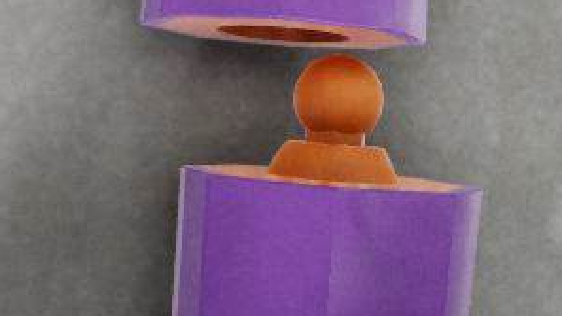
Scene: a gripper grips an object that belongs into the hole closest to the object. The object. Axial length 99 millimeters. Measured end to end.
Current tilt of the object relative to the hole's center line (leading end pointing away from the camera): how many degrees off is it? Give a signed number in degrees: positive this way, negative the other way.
0.9
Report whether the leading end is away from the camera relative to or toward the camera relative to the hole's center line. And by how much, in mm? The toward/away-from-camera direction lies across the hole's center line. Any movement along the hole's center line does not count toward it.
Can't tell exactly from this view: somewhere between 6.0 mm toward and 5.0 mm away. A closer look or another angle would help.
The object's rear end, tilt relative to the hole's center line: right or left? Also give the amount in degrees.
left, 0.5 degrees
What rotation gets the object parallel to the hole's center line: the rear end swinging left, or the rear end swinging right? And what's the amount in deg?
right, 0.5 degrees
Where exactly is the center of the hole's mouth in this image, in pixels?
(283, 33)
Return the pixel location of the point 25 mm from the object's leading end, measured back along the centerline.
(325, 260)
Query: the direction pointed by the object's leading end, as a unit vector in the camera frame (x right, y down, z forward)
[0.08, -0.99, 0.08]
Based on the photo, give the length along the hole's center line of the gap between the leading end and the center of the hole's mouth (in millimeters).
2.4 mm
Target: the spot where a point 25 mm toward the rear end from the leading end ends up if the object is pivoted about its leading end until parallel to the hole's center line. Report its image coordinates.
(327, 259)
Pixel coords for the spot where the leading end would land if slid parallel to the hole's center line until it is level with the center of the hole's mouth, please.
(343, 34)
